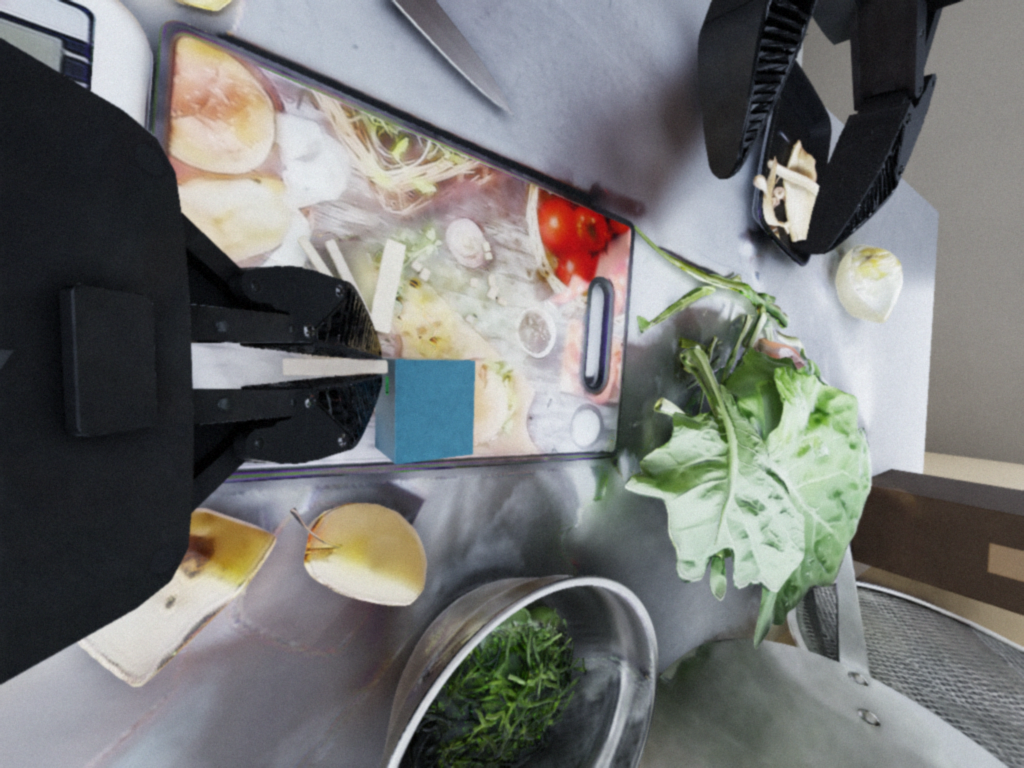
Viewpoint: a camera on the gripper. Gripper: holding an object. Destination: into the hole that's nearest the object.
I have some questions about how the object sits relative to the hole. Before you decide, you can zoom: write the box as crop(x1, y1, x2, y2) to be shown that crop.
crop(310, 320, 410, 420)
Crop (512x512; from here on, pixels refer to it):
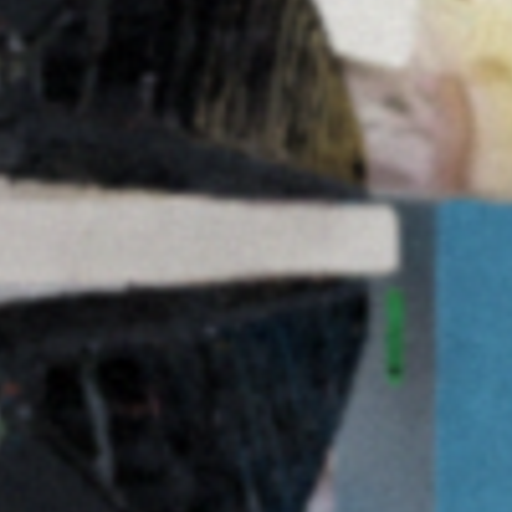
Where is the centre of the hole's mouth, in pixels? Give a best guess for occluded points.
(394, 337)
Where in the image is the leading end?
(394, 240)
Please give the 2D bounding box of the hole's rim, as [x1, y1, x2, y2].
[387, 296, 401, 378]
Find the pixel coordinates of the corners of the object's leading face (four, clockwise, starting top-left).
(389, 211), (397, 205), (400, 270), (392, 275)
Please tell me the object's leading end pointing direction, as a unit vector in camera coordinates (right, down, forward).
[0.87, -0.02, 0.50]
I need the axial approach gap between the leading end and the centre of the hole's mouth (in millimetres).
1.2
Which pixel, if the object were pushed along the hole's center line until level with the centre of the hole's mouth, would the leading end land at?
(407, 240)
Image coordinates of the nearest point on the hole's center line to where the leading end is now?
(382, 337)
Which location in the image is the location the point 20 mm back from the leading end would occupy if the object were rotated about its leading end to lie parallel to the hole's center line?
(180, 239)
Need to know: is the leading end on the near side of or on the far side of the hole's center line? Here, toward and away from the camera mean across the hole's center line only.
near side
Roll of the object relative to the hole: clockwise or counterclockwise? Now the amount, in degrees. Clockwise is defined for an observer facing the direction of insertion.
Hard to tell from this view: probably between 14 degrees clockwise and 19 degrees counterclockwise. I'd look again from closer, or from another side.
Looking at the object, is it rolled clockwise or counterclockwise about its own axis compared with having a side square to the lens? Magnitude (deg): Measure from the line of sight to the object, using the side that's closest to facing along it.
Hard to tell from this view: probably between 1 degree counterclockwise and 34 degrees counterclockwise. I'd look again from closer, or from another side.
